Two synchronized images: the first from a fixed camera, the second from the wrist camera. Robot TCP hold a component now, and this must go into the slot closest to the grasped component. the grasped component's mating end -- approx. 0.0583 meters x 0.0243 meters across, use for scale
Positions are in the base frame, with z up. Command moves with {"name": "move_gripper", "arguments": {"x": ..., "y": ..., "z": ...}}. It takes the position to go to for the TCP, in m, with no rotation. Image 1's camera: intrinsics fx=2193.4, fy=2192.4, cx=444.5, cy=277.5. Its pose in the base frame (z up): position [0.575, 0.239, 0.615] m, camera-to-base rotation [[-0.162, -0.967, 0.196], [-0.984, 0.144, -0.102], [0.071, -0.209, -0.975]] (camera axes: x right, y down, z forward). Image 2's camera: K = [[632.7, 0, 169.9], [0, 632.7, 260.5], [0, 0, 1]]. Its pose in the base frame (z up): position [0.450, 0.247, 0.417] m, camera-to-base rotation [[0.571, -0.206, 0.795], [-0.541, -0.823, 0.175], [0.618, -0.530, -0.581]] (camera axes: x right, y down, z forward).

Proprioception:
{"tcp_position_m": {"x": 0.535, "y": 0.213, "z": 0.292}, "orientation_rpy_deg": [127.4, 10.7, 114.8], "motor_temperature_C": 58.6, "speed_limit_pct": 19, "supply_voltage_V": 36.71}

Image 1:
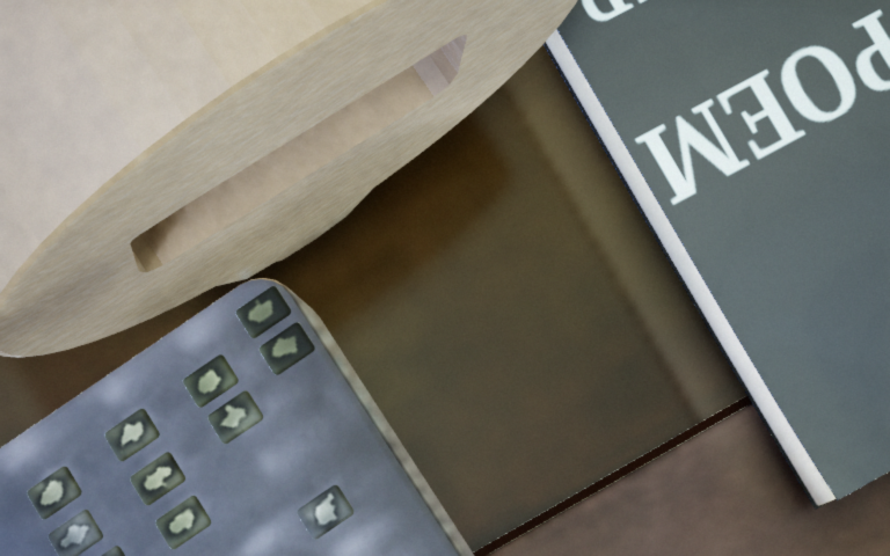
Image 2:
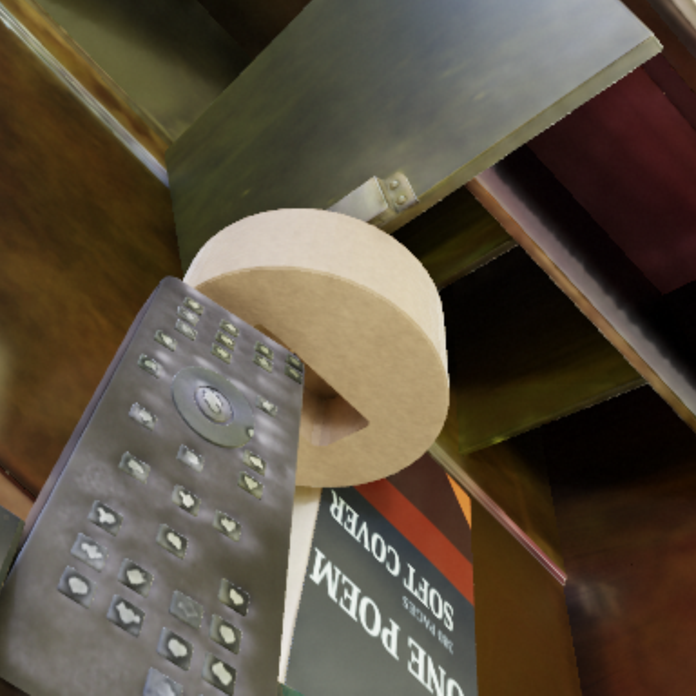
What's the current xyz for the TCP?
{"x": 0.535, "y": 0.213, "z": 0.292}
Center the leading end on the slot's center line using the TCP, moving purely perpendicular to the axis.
{"name": "move_gripper", "arguments": {"x": 0.553, "y": 0.174, "z": 0.282}}
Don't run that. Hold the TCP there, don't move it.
{"name": "move_gripper", "arguments": {"x": 0.535, "y": 0.213, "z": 0.292}}
